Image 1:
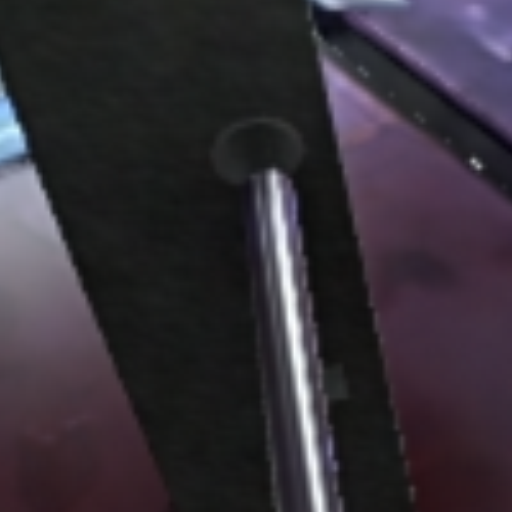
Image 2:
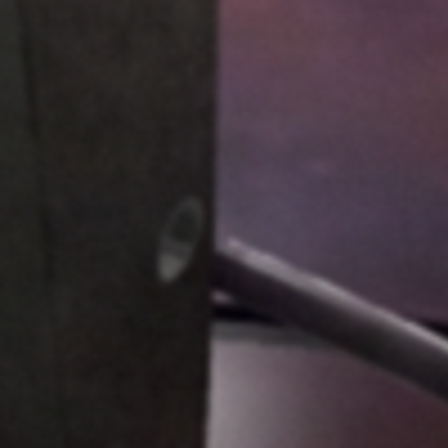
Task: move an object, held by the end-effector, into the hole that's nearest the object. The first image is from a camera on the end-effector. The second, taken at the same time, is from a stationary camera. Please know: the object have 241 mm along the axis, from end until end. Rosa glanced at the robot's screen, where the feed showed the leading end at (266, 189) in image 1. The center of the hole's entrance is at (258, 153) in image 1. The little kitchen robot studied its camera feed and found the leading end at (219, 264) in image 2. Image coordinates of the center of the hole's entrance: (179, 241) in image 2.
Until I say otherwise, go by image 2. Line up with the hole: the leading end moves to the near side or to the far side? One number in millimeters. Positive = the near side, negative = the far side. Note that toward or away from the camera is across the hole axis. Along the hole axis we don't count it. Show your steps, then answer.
Image 2: leading end at (219, 264), hole at (179, 241)
Image 1: leading end at (266, 189), hole at (258, 153)
Let g be the gap along the axis, d the offset away from image 2's camera, and s the offset downward in image 2
s ≈ 1.4 mm
In image 2 it looks 6.8 mm out along the axis: 0.94 g + 0.35 d = 6.8
In image 1 it looks 0.2 mm across the axis (right is positive): 0.75 d - 0.66 s = 0.2
Solving: g = 6.7 mm, d = 1.5 mm
=> 1.5
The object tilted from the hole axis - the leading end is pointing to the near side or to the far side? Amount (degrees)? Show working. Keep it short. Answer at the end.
If it were straight, the object would be seen about 71° from end-on
It's seen about 73° from end-on
Its tail end leans 73 - 71 = 2° to the far side, so its leading end points to the near side
=> 2 degrees to the near side
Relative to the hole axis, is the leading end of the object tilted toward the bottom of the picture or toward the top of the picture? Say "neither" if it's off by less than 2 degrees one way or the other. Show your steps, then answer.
Leading end at (219, 264)
30 mm back along its center line: (398, 345)
If it were straight, that would be at (402, 333)
The difference has a component of 13.3 px toward the bottom of the picture
At about 6.84 px/mm, that's 13.3 / 6.84 = 1.9 mm
Its tail end leans asin(1.9 / 30) = 4° that way, so its leading end points toward the top of the picture
=> up
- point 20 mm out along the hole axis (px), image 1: (274, 235)
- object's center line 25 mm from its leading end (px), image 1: (287, 309)
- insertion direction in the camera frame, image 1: [-0.12, -0.54, 0.83]
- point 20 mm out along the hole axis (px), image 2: (299, 283)
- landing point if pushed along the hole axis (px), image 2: (180, 250)
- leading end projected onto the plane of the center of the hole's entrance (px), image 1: (261, 162)
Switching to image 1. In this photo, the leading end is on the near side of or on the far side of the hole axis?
far side
